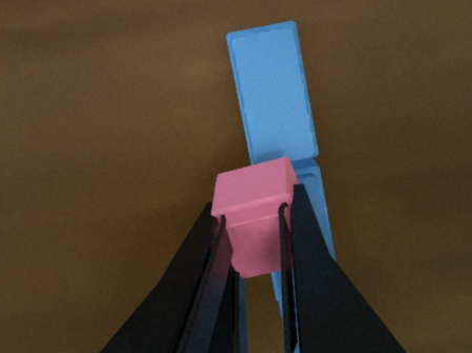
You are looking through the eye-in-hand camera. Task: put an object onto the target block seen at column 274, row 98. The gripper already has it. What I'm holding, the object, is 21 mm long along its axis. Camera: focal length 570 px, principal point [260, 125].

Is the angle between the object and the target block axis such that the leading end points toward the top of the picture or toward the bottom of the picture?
Up
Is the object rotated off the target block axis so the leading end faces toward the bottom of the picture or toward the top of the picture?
Up
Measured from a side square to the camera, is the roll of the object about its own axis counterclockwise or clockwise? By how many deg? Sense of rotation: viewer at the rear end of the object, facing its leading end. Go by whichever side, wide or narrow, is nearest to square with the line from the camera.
20 degrees counterclockwise
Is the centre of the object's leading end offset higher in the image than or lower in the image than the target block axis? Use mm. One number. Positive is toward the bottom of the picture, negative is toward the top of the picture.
+24.7
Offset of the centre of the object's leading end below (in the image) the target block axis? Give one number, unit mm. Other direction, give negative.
+24.7
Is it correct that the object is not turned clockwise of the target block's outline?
Yes
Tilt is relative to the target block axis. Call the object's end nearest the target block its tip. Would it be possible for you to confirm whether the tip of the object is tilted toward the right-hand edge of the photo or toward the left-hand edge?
It is tilted toward the right-hand edge.
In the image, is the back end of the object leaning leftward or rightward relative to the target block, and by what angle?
Leftward, 4°
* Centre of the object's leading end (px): [263, 193]
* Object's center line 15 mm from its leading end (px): [262, 231]
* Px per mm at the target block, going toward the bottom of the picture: 3.6
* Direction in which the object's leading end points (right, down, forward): [0.03, -0.52, 0.85]
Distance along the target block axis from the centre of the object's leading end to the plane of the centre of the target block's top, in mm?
Hard to tell when looking along the axis: probably 2 to 19 mm. A look from the side would help.
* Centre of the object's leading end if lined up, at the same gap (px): [276, 102]
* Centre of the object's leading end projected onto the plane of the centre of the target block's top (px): [262, 184]
